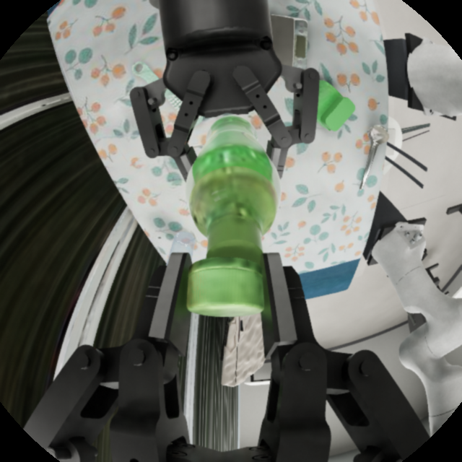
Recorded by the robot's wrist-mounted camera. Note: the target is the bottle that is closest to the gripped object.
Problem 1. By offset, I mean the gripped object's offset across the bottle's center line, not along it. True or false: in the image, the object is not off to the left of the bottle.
False
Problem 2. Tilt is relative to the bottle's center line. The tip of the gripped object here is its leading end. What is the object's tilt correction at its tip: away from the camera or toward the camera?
The tip needs 16° away from the camera.
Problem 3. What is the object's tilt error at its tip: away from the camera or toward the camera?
The tip is off by 16° toward the camera.
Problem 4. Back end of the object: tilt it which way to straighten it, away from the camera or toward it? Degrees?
Toward the camera, 16°
